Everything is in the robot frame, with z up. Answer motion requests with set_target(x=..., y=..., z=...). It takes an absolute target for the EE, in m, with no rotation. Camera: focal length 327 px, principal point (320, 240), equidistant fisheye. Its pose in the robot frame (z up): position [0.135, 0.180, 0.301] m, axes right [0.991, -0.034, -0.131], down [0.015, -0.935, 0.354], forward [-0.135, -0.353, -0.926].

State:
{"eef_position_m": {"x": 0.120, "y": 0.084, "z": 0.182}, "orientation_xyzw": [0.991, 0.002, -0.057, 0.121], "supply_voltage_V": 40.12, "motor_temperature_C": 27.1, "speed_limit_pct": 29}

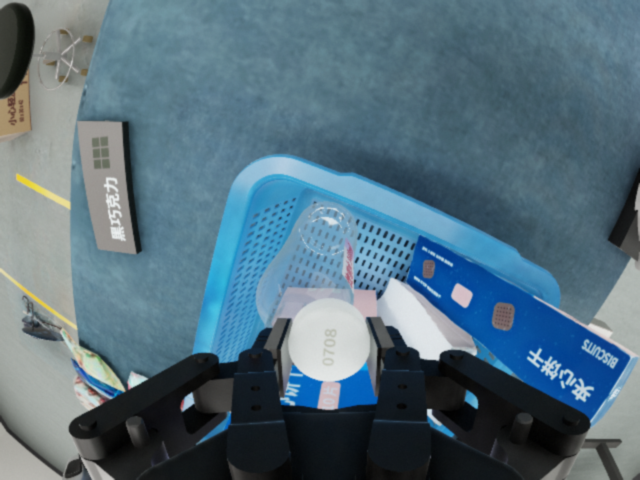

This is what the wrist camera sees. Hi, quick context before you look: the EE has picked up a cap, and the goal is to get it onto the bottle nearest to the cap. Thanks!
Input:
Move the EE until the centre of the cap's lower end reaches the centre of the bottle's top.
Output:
set_target(x=0.100, y=0.076, z=0.177)

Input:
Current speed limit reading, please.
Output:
29%
